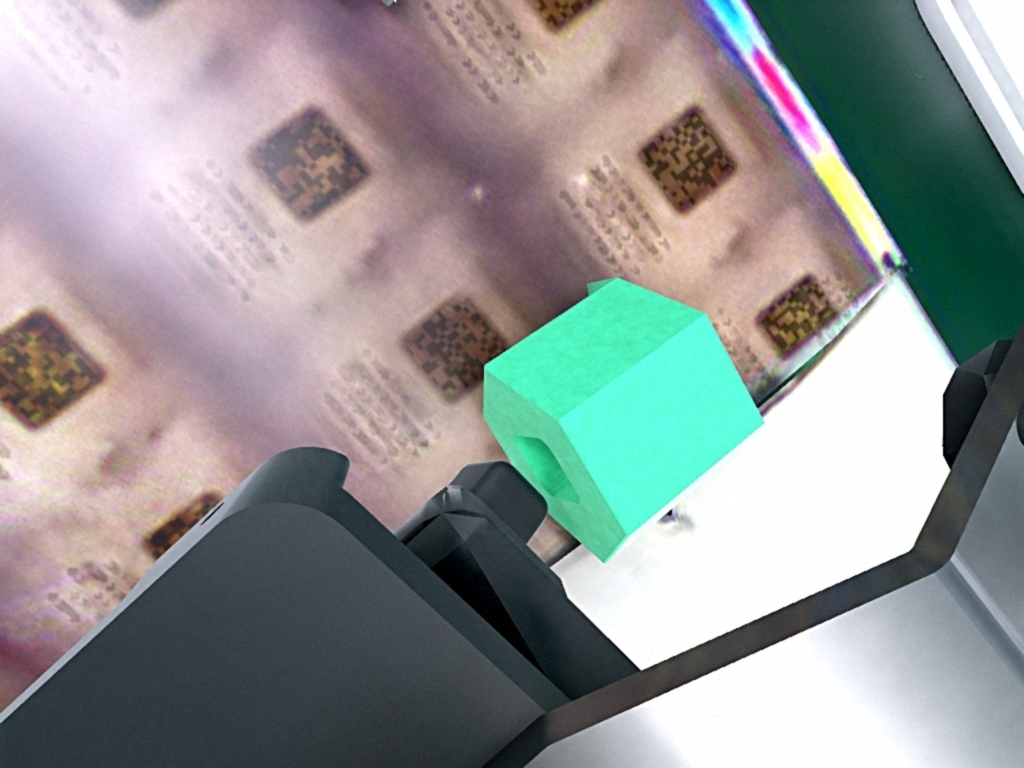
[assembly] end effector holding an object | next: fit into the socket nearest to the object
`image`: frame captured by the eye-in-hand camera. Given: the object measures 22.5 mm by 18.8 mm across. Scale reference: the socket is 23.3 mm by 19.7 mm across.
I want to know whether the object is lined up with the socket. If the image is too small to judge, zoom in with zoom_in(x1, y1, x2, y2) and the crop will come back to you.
zoom_in(450, 380, 640, 570)
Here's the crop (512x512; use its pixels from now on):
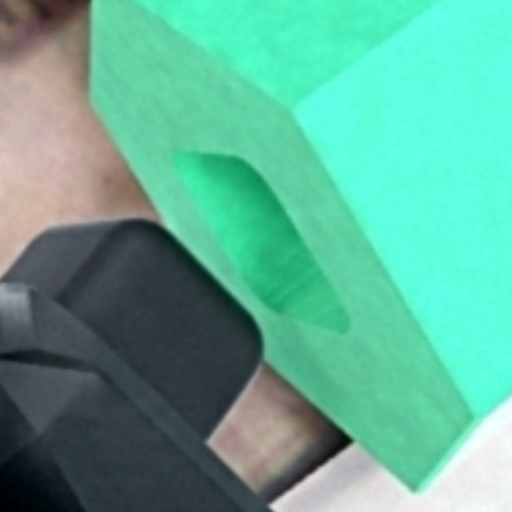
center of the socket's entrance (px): [257, 238]
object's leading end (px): [165, 272]
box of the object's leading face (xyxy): [53, 202, 286, 335]
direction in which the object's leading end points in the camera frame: [0.58, -0.69, 0.44]
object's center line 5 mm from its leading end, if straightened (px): [121, 304]
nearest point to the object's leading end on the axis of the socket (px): [172, 302]
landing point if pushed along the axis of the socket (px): [252, 207]
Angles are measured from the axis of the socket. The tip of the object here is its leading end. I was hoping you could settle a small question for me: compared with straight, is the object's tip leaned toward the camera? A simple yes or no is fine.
No
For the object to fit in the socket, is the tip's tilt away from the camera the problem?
Yes
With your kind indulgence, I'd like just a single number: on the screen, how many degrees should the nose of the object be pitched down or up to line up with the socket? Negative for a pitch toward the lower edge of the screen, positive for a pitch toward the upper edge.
-15°
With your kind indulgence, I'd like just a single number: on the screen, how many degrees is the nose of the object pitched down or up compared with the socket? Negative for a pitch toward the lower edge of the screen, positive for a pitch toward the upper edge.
+15°
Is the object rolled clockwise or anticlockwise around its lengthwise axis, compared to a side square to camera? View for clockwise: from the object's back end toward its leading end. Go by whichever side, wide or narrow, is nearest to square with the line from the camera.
clockwise
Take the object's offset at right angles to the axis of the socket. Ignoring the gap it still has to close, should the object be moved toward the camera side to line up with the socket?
No
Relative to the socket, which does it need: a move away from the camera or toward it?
away
